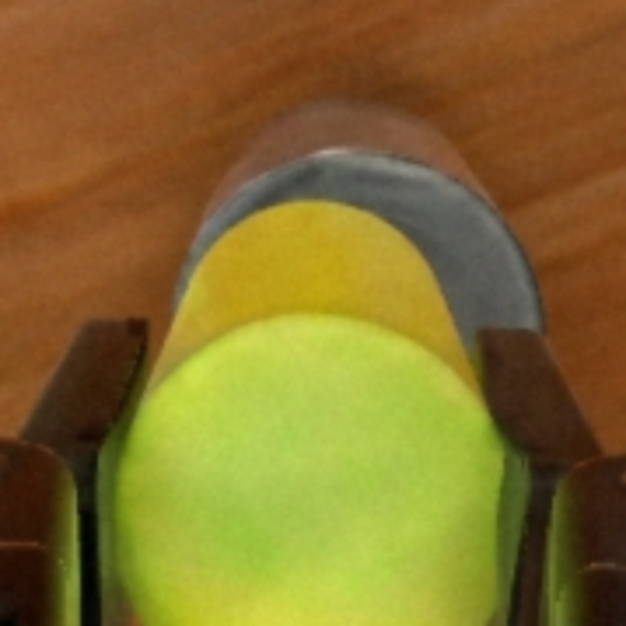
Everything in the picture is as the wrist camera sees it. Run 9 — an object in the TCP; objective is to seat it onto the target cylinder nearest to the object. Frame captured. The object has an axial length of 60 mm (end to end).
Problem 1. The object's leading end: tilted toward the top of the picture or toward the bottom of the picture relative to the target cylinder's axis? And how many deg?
1 deg down
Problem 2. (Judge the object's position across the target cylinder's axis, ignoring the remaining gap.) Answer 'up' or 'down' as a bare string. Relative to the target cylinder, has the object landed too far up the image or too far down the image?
up
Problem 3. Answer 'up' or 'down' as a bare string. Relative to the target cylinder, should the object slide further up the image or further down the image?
down
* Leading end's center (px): [313, 331]
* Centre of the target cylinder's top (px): [357, 338]
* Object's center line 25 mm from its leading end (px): [313, 391]
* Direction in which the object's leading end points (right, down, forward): [0.03, -0.04, 1.00]
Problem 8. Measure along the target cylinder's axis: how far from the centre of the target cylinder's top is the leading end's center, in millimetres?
Can't tell exactly from nearly end-on: about 0 to 16 mm. A look from the side would settle it.
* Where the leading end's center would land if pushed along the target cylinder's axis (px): [313, 320]
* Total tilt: 1 deg
